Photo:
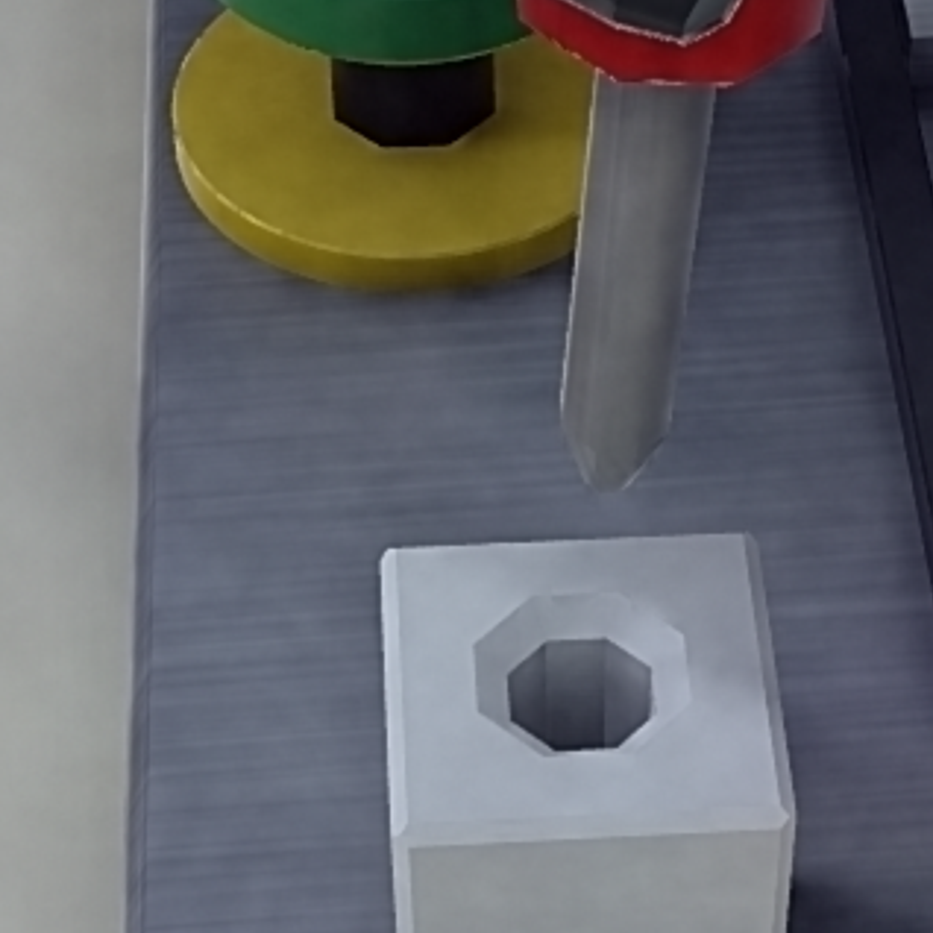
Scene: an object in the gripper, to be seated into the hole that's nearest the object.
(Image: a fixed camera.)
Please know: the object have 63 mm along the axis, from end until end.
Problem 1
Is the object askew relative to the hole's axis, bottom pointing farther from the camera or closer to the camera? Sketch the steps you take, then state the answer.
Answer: Bottom at (606, 480)
20 mm back along its center line: (639, 207)
If it were straight, that would be at (611, 216)
The difference has a component of 10.4 px farther from the camera
At about 12.52 px/mm, that's 10.4 / 12.52 = 0.8 mm
Its top leans asin(0.8 / 20) = 2° that way, so its bottom points closer to the camera
Answer: closer

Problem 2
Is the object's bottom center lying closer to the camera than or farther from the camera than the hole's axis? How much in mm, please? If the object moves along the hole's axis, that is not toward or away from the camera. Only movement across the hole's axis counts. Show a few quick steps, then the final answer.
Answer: Bottom at (606, 480), hole at (582, 672)
Gap along the axis ≈ 16.1 mm
Pushed straight in, it lands at (603, 663)
Its miss has a component of 10.0 px farther from the camera
Scale that way ≈ 12.37 px/mm
Offset = 10.0 / 12.37 = 0.8 mm
Answer: farther, 0.8 mm

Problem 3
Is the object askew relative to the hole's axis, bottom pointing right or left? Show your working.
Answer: Bottom at (606, 480)
20 mm back along its center line: (639, 207)
If it were straight, that would be at (611, 216)
The difference has a component of 28.3 px right
At about 18.85 px/mm, that's 28.3 / 18.85 = 1.5 mm
Its top leans asin(1.5 / 20) = 4° that way, so its bottom points left
Answer: left

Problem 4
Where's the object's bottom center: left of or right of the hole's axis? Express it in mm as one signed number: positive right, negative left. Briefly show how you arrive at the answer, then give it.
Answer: Bottom at (606, 480), hole at (582, 672)
Gap along the axis ≈ 16.1 mm
Pushed straight in, it lands at (603, 663)
Its miss has a component of 21.0 px right
Scale that way ≈ 16.36 px/mm
Offset = 21.0 / 16.36 = 1.3 mm
Answer: 1.3

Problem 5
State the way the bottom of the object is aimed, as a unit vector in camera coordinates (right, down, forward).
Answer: [-0.08, 0.69, 0.72]

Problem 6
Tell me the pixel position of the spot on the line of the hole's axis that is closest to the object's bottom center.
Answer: (584, 490)
